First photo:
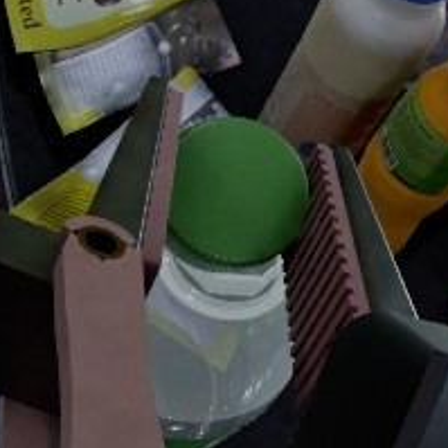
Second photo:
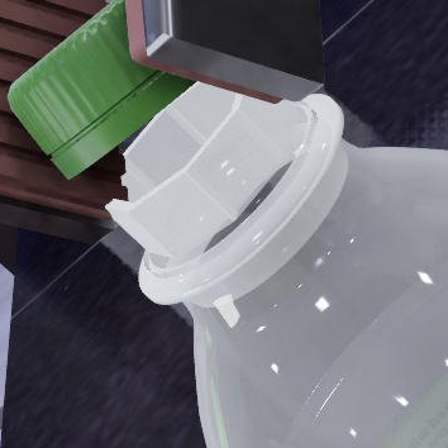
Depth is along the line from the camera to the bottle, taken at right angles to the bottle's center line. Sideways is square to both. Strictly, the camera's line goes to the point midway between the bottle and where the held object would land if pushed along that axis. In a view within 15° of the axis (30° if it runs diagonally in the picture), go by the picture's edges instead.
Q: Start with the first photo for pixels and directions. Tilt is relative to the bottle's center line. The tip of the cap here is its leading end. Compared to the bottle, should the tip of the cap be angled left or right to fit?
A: Right.

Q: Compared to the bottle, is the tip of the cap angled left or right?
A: Left.

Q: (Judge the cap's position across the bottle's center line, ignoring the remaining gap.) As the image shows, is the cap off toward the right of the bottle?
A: No

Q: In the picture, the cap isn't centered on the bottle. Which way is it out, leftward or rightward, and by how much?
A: Leftward, 6.3 mm

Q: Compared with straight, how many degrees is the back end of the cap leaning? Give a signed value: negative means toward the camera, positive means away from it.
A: -13.1°

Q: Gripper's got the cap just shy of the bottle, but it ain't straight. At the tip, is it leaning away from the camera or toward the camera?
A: Away

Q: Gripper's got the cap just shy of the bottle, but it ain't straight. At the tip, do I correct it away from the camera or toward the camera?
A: Toward
